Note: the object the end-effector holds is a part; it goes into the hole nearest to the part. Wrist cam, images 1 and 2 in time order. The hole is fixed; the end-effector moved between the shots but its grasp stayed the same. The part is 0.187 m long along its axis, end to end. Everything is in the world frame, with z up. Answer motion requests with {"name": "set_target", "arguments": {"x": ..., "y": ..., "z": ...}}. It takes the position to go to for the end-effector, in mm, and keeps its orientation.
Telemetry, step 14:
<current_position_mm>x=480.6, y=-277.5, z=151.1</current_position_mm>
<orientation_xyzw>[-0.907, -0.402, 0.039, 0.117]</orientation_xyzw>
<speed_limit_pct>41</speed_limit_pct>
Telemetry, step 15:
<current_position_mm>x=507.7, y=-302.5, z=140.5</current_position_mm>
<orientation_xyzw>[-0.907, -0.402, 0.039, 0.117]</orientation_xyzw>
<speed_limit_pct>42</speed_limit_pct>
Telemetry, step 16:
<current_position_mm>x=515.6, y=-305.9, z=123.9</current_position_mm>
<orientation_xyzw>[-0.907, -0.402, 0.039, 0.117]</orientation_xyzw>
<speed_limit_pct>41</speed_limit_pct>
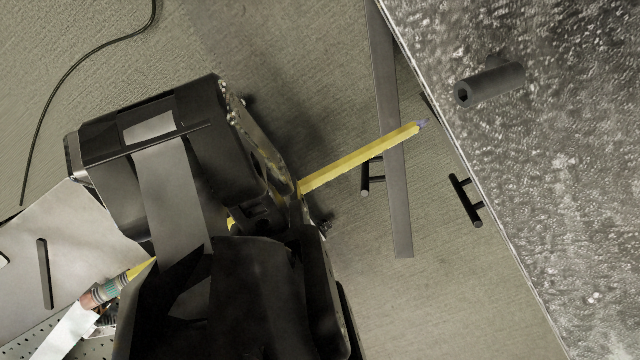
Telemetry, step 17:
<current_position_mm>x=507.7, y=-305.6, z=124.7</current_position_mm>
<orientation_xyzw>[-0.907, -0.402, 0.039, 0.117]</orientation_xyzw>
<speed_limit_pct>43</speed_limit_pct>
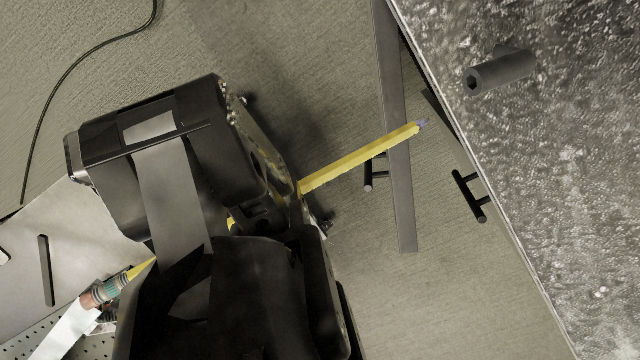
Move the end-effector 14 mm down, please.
{"name": "set_target", "arguments": {"x": 507.7, "y": -305.6, "z": 110.7}}
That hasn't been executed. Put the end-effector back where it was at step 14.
{"name": "set_target", "arguments": {"x": 480.6, "y": -277.5, "z": 151.1}}
